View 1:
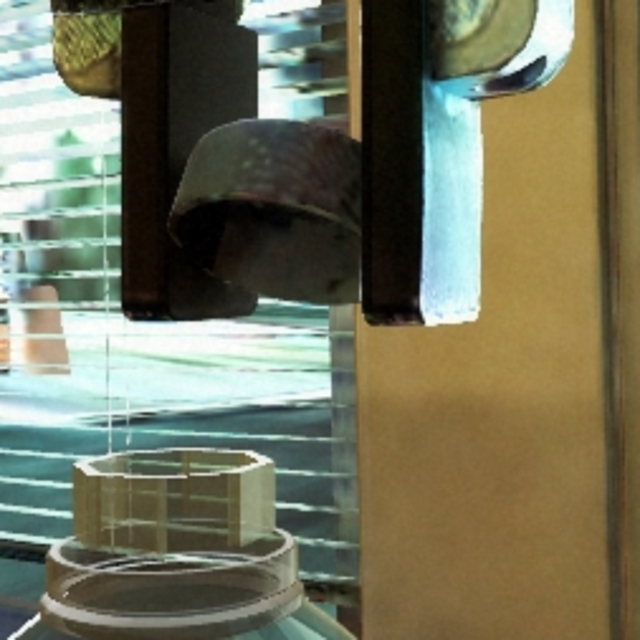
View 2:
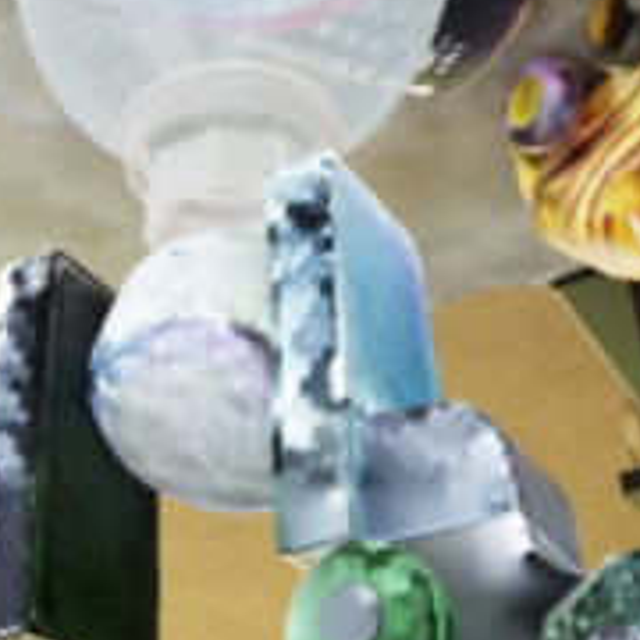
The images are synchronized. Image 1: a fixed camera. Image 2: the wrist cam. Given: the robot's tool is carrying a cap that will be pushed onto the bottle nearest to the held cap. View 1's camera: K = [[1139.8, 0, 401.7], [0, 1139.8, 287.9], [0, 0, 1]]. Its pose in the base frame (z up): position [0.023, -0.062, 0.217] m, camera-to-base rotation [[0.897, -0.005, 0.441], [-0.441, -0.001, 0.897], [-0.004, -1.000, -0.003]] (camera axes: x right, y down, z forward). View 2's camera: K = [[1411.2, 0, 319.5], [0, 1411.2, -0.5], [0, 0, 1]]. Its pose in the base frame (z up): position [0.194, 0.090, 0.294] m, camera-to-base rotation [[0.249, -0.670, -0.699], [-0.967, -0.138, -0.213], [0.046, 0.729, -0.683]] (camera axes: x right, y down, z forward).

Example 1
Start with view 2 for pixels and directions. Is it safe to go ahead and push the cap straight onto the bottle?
Not yet. Swing the cap's back end 12.7° right and 24.3° to the far side, pivoting on its leading end. Shift the cap 13.4 mm to the far side. Then push it straight on.
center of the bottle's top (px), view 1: x=174, y=461
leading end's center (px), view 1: x=282, y=255
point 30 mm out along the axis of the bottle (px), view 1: x=172, y=185
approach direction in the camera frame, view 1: [0.00, 1.00, 0.00]
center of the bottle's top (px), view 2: x=233, y=232
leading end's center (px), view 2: x=241, y=344
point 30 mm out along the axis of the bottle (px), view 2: x=234, y=472
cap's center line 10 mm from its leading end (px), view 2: x=218, y=406
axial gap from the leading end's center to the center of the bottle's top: 22.5 mm
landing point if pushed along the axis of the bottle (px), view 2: x=239, y=165
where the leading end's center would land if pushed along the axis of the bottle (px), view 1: x=283, y=451
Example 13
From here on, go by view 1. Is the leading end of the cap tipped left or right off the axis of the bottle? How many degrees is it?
left, 13.9°
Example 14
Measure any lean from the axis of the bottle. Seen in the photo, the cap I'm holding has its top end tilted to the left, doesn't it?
No
